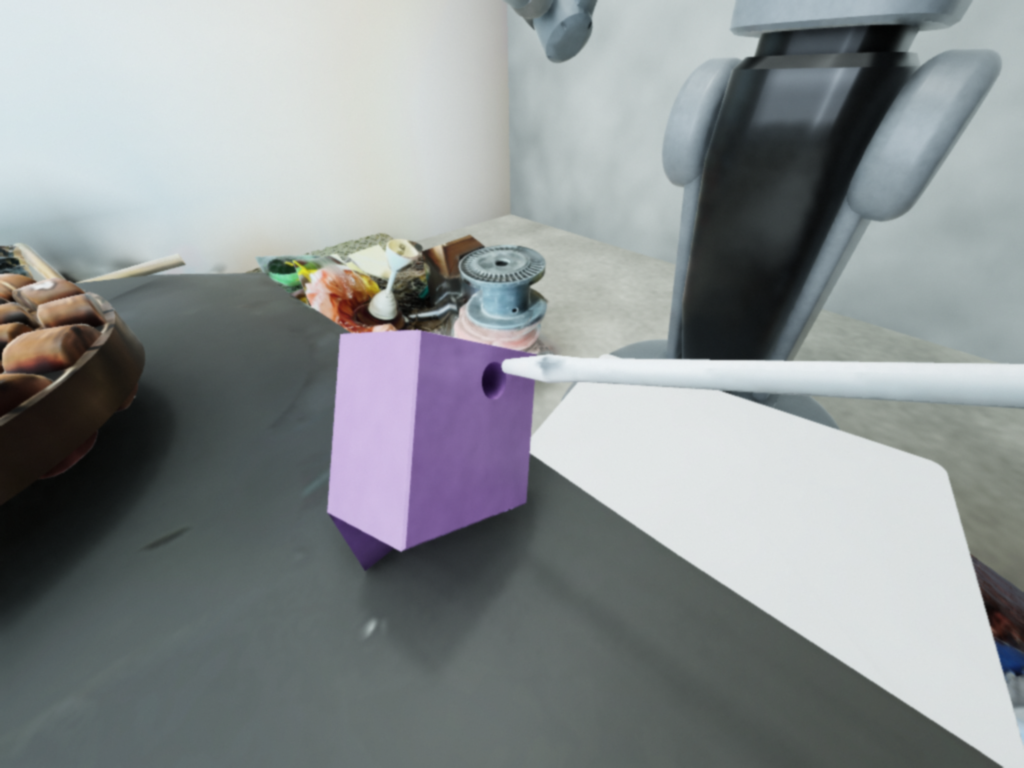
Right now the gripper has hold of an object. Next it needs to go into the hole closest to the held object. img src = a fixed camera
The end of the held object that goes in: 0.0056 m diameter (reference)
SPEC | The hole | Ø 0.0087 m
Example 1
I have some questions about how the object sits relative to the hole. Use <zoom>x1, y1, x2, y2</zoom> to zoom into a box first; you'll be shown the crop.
<zoom>440, 260, 640, 460</zoom>
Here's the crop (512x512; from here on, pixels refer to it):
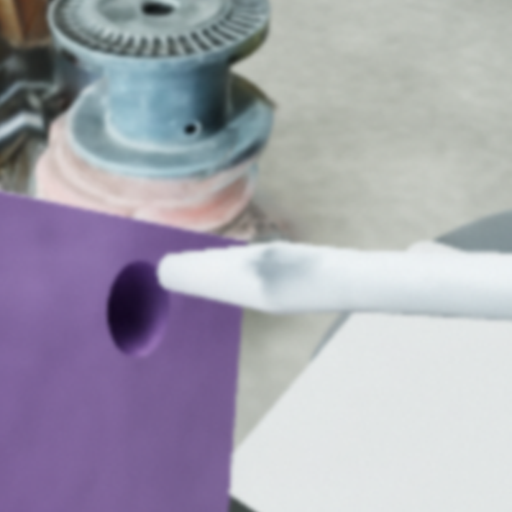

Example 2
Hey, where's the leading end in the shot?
x=169, y=272

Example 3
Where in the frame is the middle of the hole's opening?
x=139, y=309

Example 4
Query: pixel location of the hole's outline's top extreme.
x=141, y=260

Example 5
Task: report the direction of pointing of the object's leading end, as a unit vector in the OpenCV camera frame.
[-0.76, -0.05, 0.65]

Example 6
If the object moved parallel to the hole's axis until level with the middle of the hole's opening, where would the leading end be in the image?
x=132, y=271

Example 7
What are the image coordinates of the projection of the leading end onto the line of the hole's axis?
x=176, y=311

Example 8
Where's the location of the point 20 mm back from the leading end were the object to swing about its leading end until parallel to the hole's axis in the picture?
x=387, y=279

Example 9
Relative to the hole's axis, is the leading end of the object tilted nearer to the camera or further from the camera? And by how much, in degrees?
further, 4°

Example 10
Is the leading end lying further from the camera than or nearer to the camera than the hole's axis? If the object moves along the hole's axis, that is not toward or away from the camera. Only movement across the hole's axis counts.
nearer

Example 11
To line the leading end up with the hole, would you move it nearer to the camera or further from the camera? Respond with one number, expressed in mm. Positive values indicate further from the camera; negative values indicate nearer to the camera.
1.2

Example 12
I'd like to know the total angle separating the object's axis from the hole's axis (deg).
4°
